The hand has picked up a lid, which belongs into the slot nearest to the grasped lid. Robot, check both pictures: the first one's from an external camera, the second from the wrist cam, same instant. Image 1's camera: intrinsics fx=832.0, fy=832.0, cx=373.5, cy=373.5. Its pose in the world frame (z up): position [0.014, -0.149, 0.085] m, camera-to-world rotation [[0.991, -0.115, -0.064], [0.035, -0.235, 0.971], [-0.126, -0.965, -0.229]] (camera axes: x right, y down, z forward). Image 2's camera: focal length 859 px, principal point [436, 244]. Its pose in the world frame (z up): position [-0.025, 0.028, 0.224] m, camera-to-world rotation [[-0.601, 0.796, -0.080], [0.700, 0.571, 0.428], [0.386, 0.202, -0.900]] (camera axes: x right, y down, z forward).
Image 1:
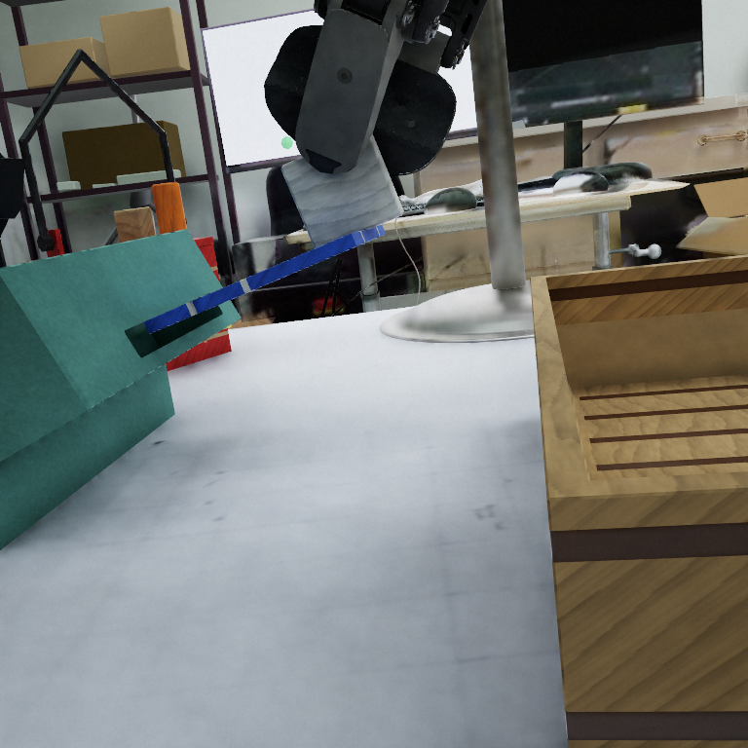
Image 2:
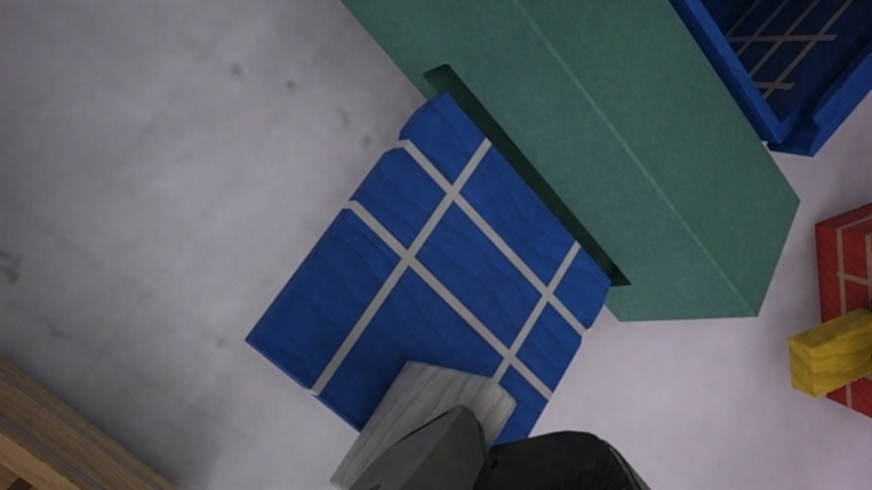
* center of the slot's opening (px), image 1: [180, 321]
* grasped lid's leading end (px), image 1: [185, 312]
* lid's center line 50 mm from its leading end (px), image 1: [320, 255]
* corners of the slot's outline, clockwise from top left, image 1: [123, 331], [210, 292], [223, 313], [140, 358]
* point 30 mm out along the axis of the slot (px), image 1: [253, 277]
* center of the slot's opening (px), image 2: [533, 185]
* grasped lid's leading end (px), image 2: [530, 193]
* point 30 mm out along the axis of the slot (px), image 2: [477, 282]
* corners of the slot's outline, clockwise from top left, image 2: [420, 73], [447, 62], [633, 285], [604, 287]
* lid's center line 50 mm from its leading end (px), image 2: [416, 369]
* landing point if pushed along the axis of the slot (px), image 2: [536, 182]
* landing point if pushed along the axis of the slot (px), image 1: [176, 317]

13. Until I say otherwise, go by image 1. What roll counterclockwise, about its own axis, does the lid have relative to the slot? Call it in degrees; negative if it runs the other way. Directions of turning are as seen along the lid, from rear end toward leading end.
-1.3

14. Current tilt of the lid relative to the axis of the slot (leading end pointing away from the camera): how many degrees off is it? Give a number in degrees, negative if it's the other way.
-1.4

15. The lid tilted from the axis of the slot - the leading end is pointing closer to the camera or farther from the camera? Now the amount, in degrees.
closer, 1.4°

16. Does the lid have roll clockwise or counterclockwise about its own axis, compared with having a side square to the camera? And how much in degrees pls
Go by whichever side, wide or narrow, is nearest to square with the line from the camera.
clockwise, 0.5°

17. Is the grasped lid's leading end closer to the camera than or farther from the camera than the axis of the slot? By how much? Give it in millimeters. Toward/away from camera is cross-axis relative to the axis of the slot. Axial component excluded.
closer, 0.6 mm
